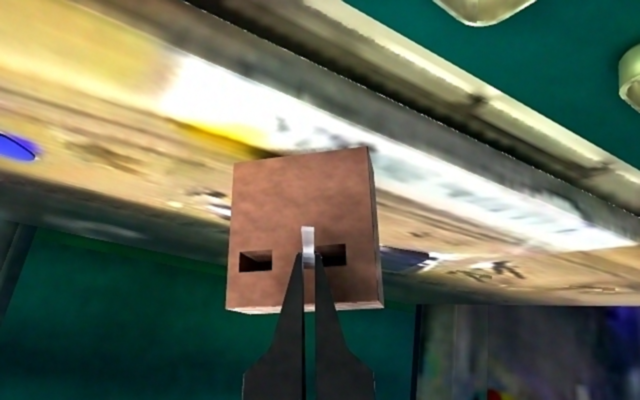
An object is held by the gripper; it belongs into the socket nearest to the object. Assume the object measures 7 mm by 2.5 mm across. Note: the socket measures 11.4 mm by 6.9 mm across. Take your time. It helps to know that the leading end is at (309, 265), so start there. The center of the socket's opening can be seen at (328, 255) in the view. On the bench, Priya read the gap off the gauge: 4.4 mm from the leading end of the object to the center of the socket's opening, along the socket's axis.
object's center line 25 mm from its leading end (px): (307, 235)
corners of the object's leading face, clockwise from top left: (298, 260), (321, 261), (320, 270), (297, 268)
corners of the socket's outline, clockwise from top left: (310, 246), (345, 243), (346, 265), (310, 267)
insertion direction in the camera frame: [0.22, 0.34, 0.91]
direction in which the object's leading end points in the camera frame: [-0.01, 0.43, 0.90]
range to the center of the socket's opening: 12.7 cm
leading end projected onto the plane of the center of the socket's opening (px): (312, 267)
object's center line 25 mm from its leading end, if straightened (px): (284, 245)
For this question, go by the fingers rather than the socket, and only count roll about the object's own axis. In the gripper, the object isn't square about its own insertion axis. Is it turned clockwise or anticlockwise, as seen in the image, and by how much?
clockwise, 5°
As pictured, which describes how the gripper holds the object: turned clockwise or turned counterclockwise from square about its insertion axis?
It's held turned clockwise from square.
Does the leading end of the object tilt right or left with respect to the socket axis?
left
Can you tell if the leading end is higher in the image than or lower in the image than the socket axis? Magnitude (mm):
lower, 4 mm
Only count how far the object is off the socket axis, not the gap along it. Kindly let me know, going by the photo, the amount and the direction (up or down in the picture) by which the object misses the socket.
Down, 4 mm
